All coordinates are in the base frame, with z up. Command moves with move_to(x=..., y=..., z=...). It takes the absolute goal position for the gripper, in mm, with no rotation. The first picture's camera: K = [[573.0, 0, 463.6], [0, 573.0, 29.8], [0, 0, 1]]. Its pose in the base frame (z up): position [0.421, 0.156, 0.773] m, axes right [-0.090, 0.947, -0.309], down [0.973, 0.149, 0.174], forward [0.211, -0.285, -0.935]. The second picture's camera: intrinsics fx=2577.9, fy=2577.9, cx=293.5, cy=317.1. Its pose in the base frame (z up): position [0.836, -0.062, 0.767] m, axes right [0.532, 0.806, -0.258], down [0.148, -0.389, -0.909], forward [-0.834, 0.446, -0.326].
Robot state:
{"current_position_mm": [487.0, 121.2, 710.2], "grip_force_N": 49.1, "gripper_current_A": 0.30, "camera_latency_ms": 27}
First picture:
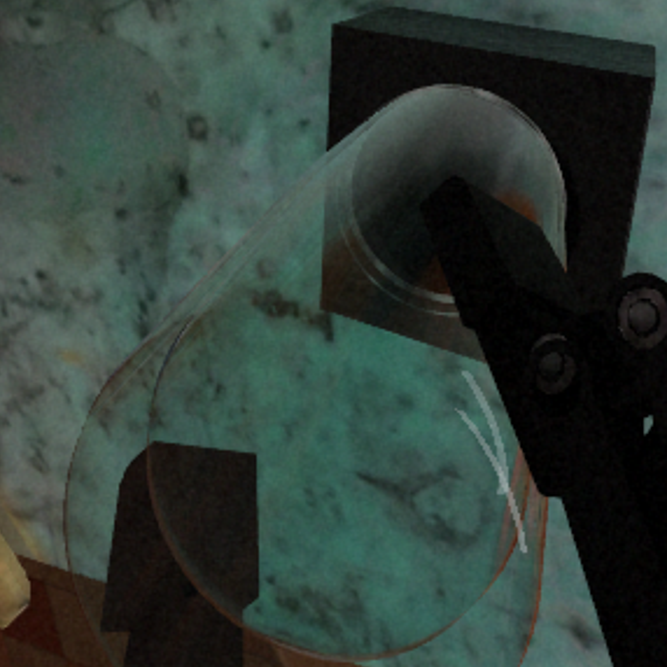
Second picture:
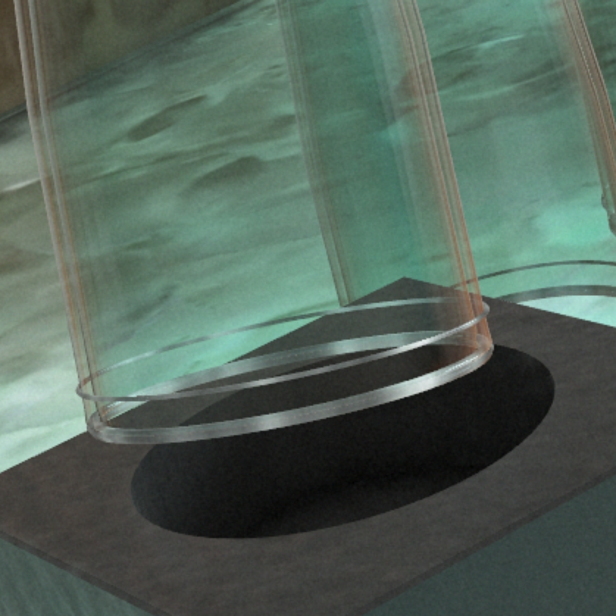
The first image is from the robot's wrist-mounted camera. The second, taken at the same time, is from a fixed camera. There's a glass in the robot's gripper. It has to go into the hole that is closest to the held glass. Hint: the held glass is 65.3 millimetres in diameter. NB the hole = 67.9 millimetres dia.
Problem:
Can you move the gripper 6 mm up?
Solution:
move_to(x=487.0, y=121.2, z=716.2)
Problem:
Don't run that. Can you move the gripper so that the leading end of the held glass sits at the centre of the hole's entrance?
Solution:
move_to(x=493.3, y=124.2, z=702.7)
